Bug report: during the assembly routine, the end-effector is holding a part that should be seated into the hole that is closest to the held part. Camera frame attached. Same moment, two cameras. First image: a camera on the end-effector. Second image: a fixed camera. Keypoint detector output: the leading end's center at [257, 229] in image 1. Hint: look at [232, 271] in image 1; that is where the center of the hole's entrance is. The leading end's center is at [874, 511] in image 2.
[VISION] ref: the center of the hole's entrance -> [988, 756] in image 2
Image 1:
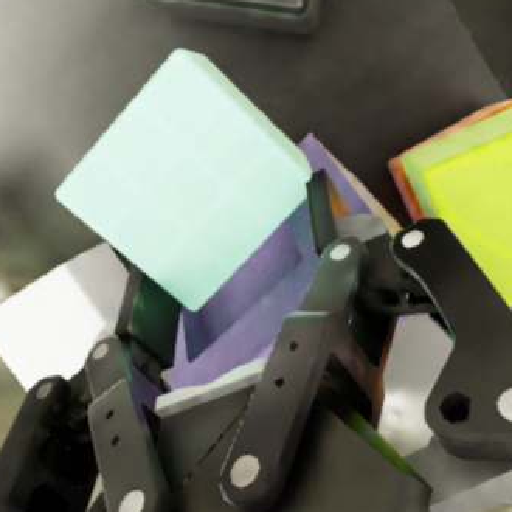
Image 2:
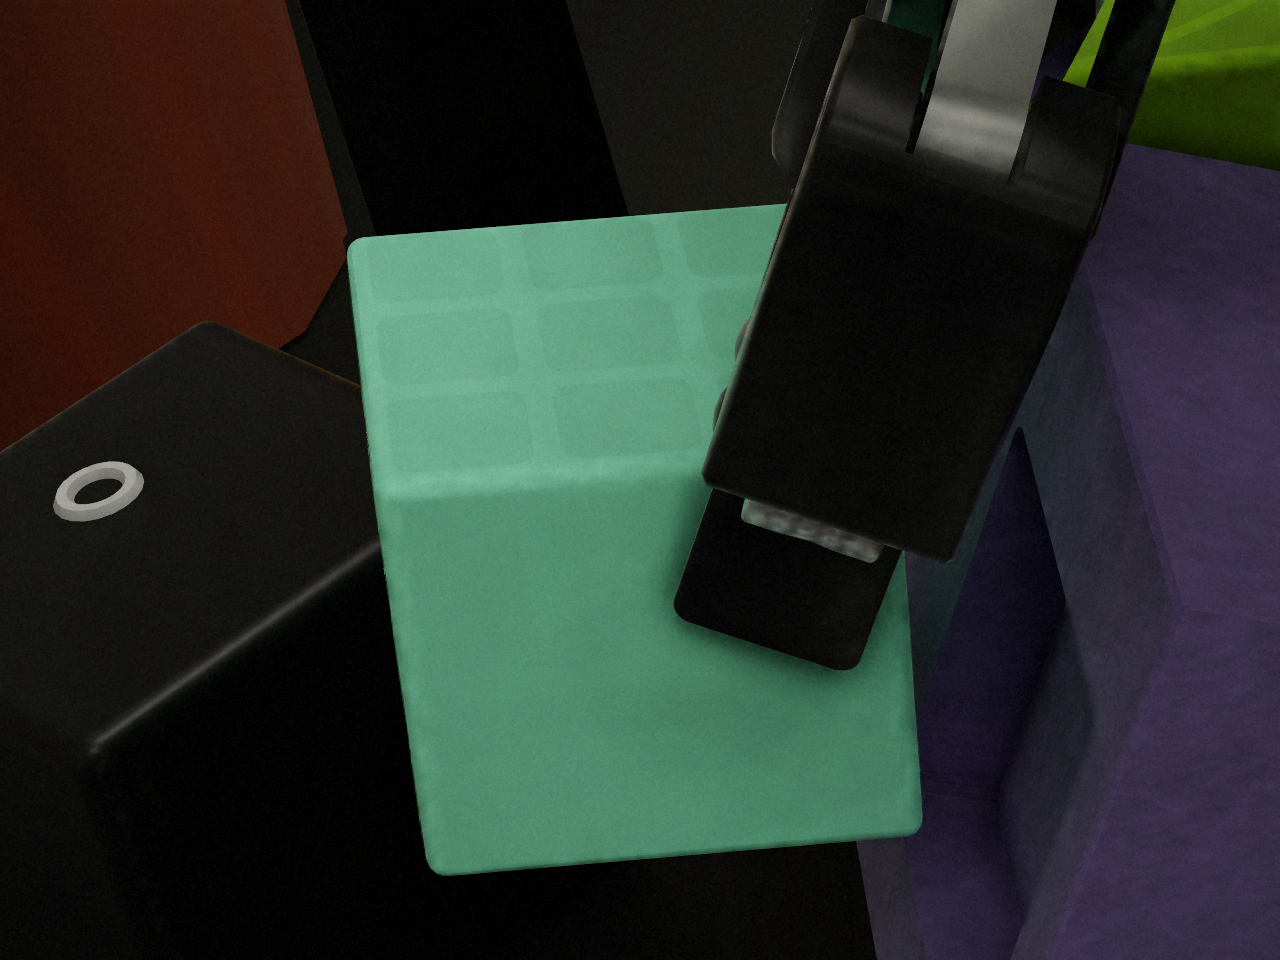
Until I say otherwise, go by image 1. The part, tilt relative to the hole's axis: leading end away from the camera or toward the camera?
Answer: toward

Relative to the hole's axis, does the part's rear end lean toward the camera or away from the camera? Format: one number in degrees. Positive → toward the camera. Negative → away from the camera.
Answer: -18.5

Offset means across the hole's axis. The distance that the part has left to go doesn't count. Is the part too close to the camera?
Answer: Yes.

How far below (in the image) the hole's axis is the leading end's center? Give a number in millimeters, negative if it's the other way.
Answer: -19

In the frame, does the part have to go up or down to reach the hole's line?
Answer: It has to go down in the frame.

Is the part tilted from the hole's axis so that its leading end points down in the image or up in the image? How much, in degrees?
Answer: down, 3.4°

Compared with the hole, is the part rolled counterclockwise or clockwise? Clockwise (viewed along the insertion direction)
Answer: counterclockwise
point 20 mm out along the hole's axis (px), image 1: [197, 245]
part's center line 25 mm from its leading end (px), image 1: [205, 183]
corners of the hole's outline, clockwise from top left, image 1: [177, 281], [271, 191], [304, 259], [188, 365]
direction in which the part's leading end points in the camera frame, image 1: [0.73, 0.65, 0.20]
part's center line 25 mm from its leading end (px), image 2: [666, 539]
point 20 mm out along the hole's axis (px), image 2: [823, 731]
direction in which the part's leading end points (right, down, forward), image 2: [0.99, -0.13, 0.05]
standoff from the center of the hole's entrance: 15 mm
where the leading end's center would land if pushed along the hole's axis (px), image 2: [996, 531]
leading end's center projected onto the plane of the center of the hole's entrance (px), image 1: [284, 251]

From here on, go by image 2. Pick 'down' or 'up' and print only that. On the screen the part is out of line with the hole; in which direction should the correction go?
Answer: down

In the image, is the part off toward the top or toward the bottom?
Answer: Top

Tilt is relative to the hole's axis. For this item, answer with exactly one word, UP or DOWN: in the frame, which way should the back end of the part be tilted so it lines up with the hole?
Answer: UP

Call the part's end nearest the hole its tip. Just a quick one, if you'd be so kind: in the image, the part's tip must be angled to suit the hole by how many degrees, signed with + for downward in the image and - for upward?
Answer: +16.9°
